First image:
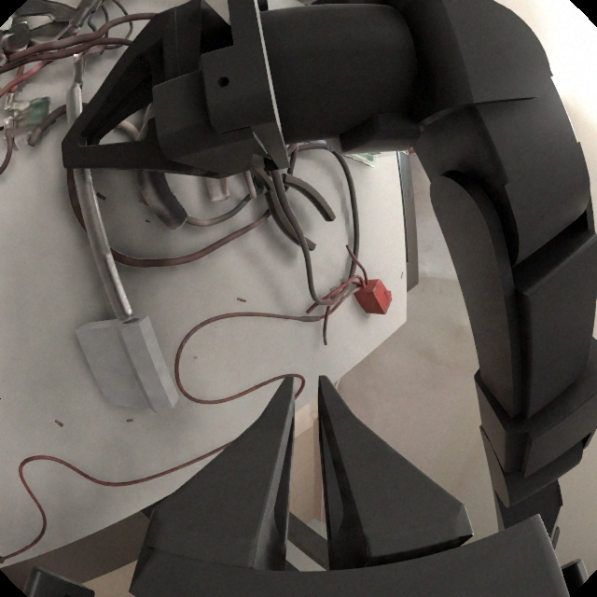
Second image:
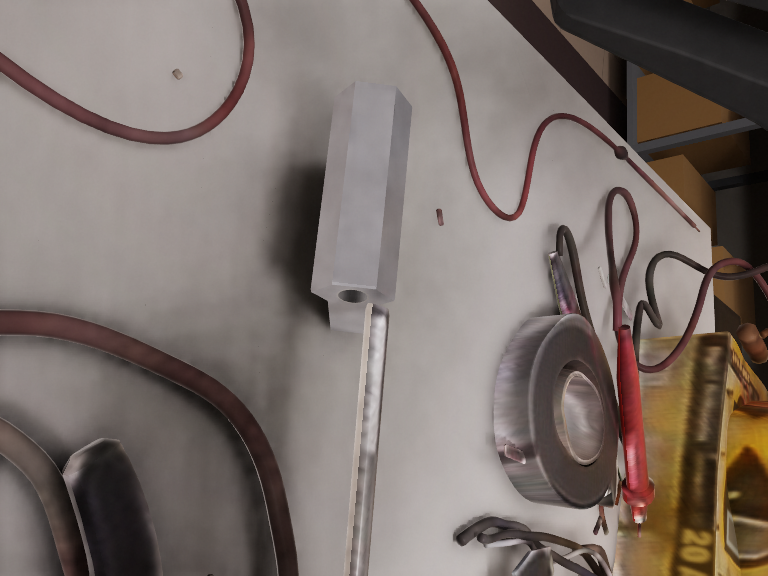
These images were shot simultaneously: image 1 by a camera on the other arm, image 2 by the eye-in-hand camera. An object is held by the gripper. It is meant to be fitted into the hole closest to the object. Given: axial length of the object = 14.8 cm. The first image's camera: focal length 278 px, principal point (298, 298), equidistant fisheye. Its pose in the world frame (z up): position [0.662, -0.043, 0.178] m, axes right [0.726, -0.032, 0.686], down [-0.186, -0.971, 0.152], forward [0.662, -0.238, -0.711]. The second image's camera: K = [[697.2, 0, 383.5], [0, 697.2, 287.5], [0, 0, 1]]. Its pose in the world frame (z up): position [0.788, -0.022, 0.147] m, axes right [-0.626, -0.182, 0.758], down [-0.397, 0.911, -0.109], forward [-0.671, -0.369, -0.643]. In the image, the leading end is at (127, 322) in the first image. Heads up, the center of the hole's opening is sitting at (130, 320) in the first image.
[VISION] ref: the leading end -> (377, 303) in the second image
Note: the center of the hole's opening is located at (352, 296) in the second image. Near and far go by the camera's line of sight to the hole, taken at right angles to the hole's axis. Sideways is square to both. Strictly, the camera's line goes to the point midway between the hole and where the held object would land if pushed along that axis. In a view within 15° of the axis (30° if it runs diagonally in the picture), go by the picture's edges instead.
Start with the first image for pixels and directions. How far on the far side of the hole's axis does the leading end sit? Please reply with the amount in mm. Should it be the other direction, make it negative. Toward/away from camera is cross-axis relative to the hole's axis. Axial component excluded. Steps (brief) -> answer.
The first image: leading end at (127, 322), hole at (130, 320)
The second image: leading end at (377, 303), hole at (352, 296)
Let g be the gap along the axis, d the offset away from the first image's camera, and s the offset to the right in the first image
s ≈ -2.0 mm
In the first image it looks -0.1 mm out along the axis: 0.96 g + 0.27 d = -0.1
In the second image it looks 6.0 mm across the axis (right is positive): -0.77 d - 0.64 s = 6.0
Solving: g = 1.6 mm, d = -6.1 mm
Answer: -6.1

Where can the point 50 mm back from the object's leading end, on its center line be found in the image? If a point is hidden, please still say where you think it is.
(93, 224)

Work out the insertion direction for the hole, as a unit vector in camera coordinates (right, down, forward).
[0.13, 0.93, 0.33]

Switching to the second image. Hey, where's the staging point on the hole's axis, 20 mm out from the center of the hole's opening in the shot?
(343, 379)

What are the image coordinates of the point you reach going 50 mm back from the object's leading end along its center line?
(359, 524)

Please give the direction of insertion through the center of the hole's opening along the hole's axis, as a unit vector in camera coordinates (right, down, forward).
[0.09, -0.96, 0.27]

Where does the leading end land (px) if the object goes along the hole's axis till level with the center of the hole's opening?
(378, 296)

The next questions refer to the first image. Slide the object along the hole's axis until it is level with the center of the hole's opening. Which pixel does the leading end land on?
(128, 325)
